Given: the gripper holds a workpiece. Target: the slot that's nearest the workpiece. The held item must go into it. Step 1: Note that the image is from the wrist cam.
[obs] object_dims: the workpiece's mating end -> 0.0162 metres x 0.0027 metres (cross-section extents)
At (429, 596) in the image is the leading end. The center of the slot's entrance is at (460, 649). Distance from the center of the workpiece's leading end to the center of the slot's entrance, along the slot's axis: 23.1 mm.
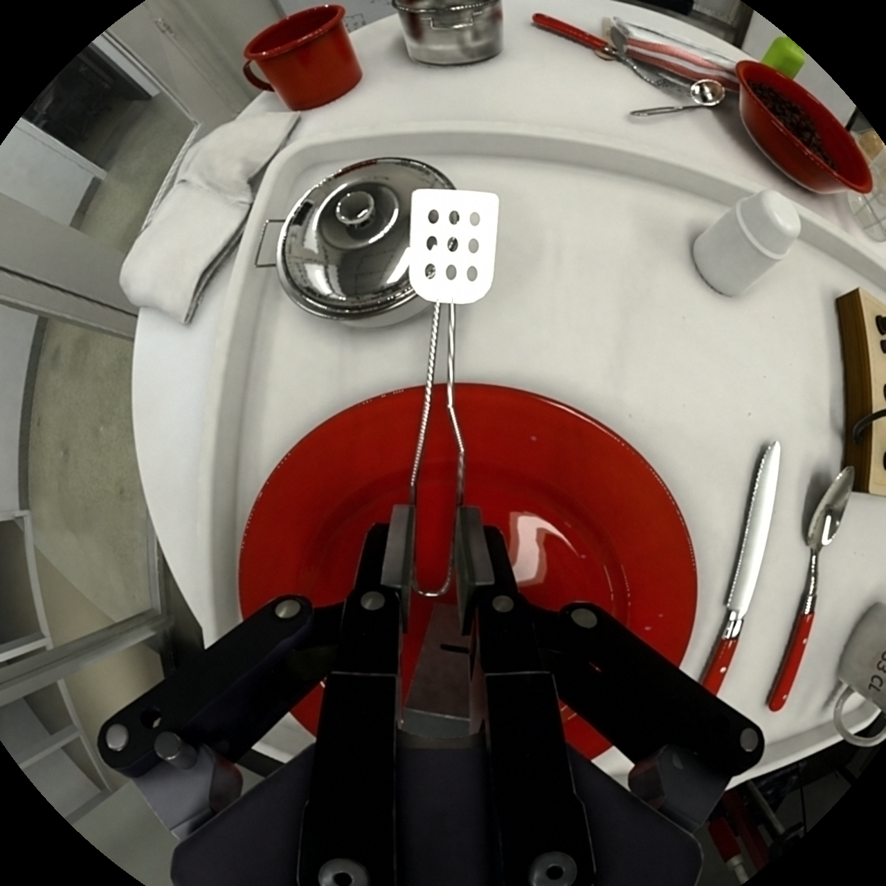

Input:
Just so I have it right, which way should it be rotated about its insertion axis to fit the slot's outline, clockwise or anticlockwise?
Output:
Clockwise
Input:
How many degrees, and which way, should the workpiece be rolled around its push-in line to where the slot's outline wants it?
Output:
10° clockwise.
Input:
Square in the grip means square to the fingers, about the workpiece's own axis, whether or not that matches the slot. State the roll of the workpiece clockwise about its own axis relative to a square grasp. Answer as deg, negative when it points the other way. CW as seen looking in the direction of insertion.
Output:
+1
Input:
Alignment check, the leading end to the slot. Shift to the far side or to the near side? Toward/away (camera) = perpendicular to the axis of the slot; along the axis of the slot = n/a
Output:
Near side
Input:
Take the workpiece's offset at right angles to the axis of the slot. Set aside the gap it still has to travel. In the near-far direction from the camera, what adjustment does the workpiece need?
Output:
Move it nearer the camera.
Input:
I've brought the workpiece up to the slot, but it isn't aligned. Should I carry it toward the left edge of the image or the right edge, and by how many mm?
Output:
The right edge, 14.1 mm
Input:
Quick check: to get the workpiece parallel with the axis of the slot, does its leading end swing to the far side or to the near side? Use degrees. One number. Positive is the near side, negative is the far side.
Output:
-1
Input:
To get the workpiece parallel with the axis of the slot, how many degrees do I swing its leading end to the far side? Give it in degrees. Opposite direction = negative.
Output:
+1
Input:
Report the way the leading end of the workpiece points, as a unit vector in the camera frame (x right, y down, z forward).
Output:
[-0.07, 0.96, 0.26]
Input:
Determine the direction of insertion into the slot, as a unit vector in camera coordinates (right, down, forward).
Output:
[-0.08, 0.96, 0.28]
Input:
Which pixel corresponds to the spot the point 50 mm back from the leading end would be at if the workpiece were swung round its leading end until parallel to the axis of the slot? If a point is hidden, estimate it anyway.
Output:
(439, 472)
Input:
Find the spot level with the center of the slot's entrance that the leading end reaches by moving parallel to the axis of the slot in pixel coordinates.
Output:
(426, 637)
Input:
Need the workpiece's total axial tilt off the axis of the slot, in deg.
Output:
1°
